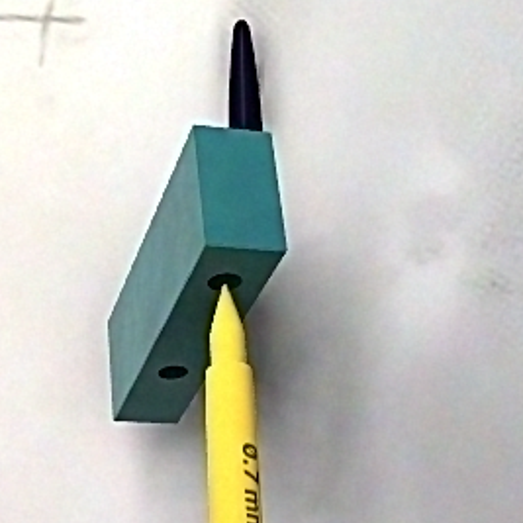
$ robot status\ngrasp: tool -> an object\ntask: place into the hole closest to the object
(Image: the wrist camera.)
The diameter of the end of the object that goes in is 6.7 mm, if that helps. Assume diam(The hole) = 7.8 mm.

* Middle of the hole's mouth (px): (224, 282)
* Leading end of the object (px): (224, 284)
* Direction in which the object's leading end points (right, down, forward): [-0.01, -0.88, 0.47]
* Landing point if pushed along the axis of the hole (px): (224, 278)
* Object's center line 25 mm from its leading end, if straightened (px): (235, 384)
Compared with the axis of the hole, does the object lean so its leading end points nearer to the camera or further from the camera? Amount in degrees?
Further, 1°
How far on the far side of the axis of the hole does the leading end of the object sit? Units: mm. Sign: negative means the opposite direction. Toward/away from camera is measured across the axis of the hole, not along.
-1.6
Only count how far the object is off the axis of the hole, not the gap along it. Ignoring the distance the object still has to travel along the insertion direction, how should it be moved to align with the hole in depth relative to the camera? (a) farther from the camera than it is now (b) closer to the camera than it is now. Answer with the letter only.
a
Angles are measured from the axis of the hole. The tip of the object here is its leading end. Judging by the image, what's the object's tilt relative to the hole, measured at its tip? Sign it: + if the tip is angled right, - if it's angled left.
3°
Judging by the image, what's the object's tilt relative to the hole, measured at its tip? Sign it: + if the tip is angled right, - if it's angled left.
3°
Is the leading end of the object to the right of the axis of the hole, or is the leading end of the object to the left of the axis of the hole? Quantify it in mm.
0.0 mm
